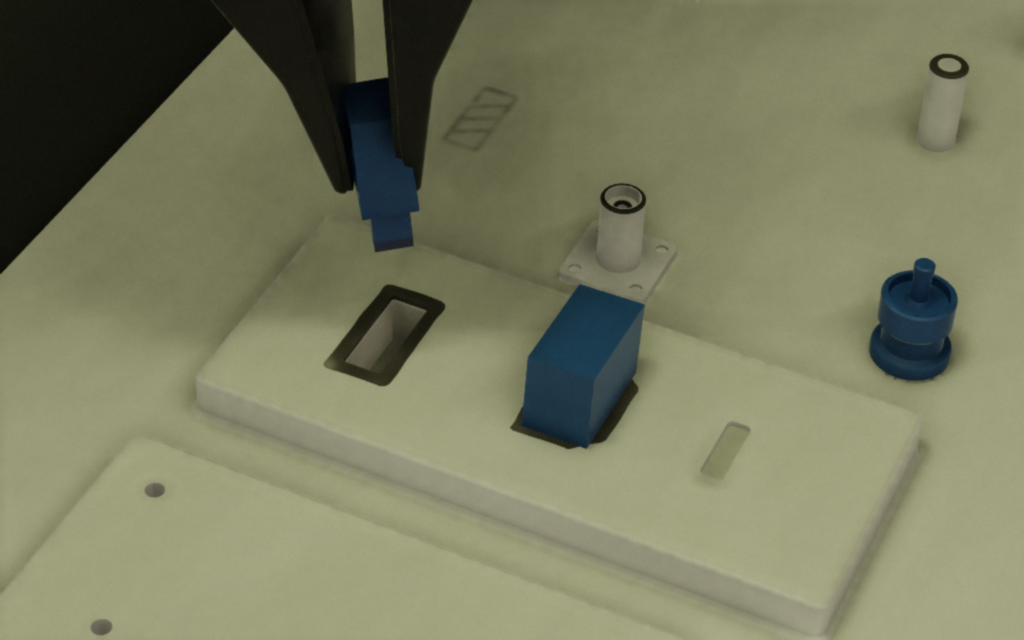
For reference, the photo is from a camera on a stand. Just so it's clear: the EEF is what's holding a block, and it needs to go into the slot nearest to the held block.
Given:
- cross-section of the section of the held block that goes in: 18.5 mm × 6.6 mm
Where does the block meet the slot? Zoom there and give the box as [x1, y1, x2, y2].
[160, 30, 650, 520]
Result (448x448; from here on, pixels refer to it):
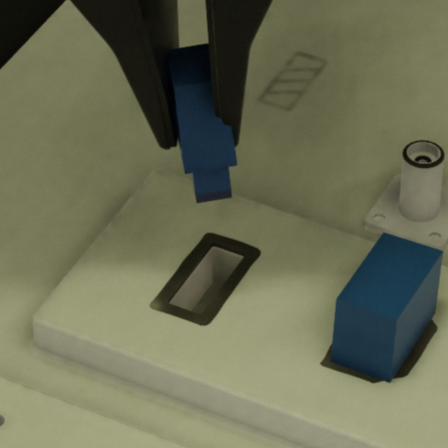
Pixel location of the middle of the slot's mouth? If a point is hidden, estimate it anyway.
(206, 277)
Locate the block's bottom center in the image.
(206, 164)
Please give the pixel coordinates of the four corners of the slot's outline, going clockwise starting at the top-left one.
(212, 241), (246, 253), (200, 315), (166, 302)
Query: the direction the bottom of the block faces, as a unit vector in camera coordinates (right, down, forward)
[0.05, 0.66, 0.75]
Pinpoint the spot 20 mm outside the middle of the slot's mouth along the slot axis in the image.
(206, 199)
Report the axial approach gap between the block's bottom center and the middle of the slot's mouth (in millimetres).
28.9 mm
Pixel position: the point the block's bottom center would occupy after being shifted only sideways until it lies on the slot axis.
(206, 163)
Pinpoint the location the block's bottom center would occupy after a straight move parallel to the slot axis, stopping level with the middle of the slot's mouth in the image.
(206, 278)
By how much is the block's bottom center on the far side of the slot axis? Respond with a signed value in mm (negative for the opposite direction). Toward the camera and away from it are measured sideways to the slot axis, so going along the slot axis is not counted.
-0.3
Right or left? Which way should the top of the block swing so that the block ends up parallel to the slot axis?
right
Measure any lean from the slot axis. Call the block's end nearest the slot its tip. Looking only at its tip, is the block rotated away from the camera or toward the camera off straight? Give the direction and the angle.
Away from the camera, 6°
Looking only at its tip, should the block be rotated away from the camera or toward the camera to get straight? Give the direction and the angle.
Toward the camera, 6°
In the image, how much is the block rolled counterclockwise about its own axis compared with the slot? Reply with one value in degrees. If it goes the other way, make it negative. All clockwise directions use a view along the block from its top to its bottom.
36
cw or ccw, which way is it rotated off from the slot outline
ccw
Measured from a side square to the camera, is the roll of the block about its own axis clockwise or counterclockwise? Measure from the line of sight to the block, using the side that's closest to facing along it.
counterclockwise
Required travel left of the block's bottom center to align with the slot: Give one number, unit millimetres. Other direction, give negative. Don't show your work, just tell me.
0.0
